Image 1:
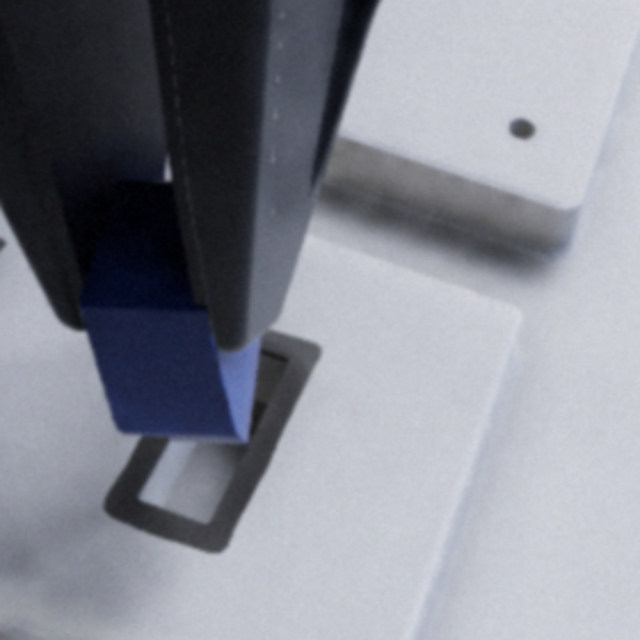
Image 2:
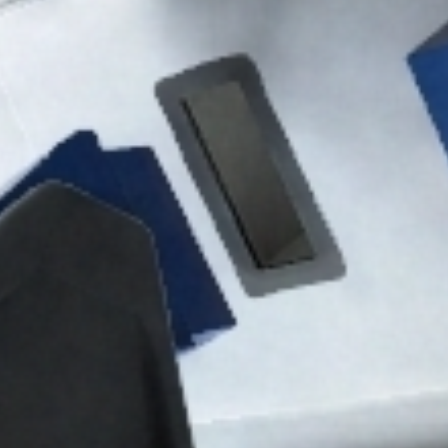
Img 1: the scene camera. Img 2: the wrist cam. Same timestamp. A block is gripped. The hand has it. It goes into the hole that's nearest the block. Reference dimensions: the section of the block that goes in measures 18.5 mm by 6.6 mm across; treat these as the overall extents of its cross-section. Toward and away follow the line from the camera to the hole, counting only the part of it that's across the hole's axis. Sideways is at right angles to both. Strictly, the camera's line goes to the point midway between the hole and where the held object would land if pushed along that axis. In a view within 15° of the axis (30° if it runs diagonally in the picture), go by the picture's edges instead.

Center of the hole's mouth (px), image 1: (217, 425)
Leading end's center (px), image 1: (224, 339)
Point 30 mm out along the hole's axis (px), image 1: (216, 241)
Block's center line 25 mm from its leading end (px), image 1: (155, 247)
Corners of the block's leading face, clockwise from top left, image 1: (203, 241), (273, 243), (247, 444), (172, 441)
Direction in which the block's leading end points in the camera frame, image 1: [0.01, 0.44, 0.90]
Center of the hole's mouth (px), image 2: (247, 178)
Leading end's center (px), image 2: (168, 249)
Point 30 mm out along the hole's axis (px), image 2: (76, 318)
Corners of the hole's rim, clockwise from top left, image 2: (177, 97), (237, 78), (318, 259), (257, 272)
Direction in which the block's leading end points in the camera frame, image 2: [0.68, -0.08, 0.73]
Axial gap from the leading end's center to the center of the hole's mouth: 15 mm
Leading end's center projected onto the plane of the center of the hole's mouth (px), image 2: (247, 184)
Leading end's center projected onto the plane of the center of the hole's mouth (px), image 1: (224, 421)
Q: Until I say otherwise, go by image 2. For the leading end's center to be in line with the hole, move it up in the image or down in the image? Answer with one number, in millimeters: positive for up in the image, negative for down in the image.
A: 0
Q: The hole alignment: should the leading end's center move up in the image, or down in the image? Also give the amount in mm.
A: 0 mm
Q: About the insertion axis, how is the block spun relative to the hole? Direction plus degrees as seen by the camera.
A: CCW 16°
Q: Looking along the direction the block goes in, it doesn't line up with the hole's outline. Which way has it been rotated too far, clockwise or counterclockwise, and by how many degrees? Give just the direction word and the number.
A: counterclockwise 16
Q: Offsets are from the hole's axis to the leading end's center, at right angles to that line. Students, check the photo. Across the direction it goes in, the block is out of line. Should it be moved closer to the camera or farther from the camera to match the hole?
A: Closer
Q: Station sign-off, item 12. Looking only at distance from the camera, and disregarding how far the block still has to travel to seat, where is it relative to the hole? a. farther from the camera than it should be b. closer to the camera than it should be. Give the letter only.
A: a
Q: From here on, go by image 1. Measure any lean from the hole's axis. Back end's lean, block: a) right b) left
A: b
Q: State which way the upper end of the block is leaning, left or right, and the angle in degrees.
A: Left, 12 degrees
